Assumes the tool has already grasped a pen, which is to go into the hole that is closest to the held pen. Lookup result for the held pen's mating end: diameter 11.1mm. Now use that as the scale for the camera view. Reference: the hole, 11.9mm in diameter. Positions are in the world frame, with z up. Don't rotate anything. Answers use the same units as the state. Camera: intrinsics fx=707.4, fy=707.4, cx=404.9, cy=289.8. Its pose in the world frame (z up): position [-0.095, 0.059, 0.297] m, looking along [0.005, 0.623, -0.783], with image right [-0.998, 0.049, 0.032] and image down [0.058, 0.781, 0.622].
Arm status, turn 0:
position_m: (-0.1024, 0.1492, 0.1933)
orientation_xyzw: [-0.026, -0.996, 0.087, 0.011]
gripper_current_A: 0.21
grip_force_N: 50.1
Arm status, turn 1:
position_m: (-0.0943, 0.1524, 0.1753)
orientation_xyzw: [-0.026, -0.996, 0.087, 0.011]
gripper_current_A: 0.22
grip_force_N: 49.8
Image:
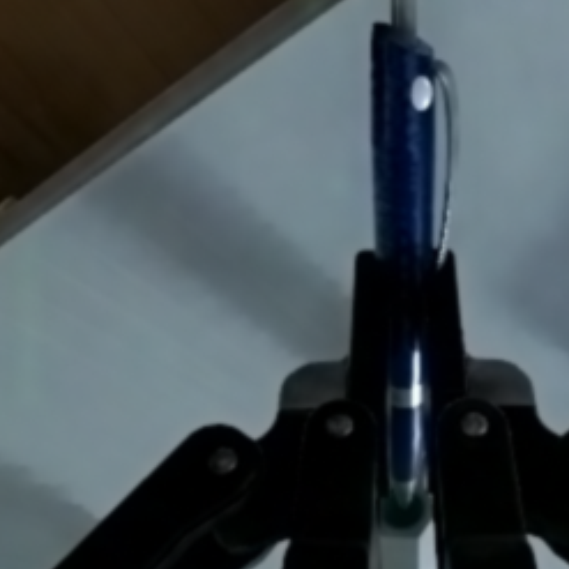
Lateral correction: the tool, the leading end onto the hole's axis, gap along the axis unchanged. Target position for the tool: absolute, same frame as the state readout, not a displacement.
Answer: (-0.0936, 0.1524, 0.1747)
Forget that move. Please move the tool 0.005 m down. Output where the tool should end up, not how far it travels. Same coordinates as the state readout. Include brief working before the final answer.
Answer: Now at (-0.0943, 0.1524, 0.1753)
Move by (0.0000, 0.0000, -0.0050)
x: -0.0943 + 0.0000 = -0.0943
y: 0.1524 + 0.0000 = 0.1524
z: 0.1753 - 0.0050 = 0.1703
=> (-0.0943, 0.1524, 0.1703)
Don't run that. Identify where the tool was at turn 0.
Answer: (-0.1024, 0.1492, 0.1933)
